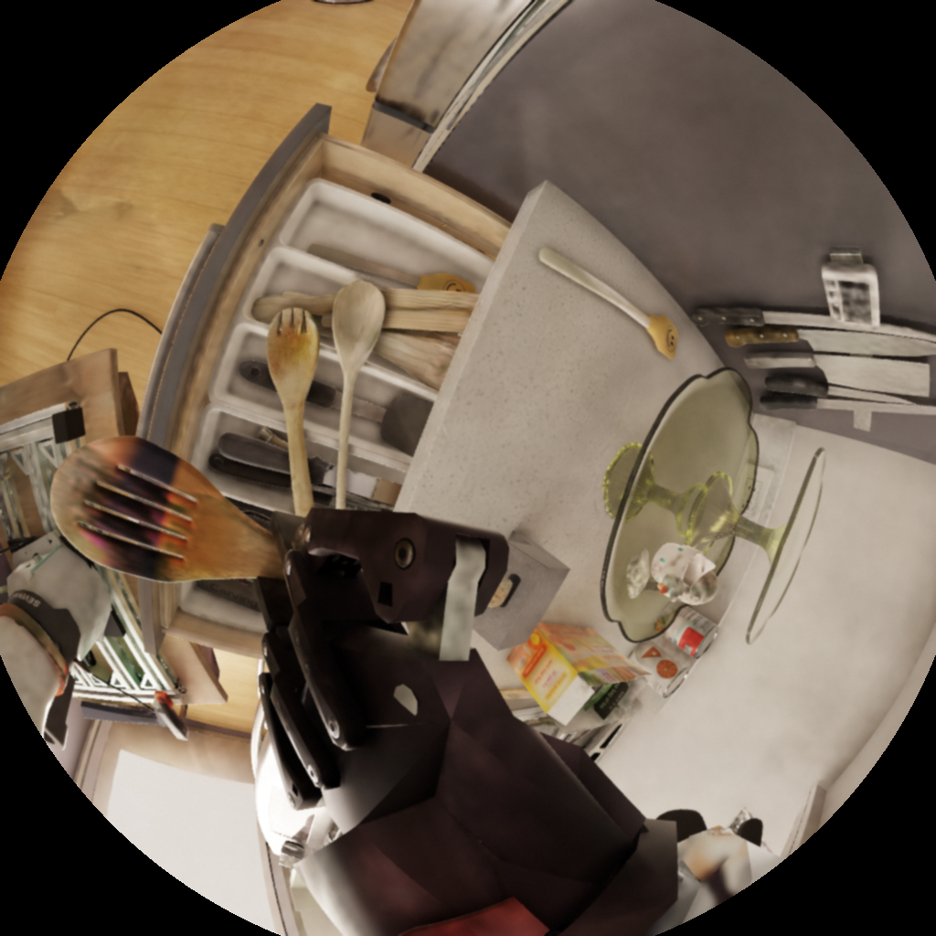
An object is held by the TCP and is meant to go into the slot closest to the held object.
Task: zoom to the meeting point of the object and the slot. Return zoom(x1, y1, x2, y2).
zoom(480, 540, 580, 640)
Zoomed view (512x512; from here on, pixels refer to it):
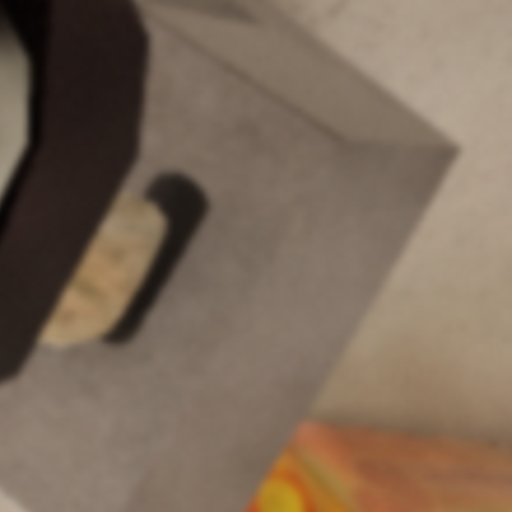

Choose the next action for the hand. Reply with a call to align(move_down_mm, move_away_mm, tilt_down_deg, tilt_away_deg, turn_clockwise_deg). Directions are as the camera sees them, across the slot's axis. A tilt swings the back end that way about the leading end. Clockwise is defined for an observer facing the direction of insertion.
align(-2.2, 7.5, 4, -6, 0)

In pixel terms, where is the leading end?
[137, 273]

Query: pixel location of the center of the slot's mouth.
[142, 259]

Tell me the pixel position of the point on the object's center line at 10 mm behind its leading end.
[96, 270]

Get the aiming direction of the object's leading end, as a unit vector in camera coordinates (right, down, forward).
[0.68, 0.32, 0.66]

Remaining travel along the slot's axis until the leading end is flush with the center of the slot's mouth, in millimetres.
14.7 mm

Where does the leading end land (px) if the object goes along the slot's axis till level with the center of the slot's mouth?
[184, 271]

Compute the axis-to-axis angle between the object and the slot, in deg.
7
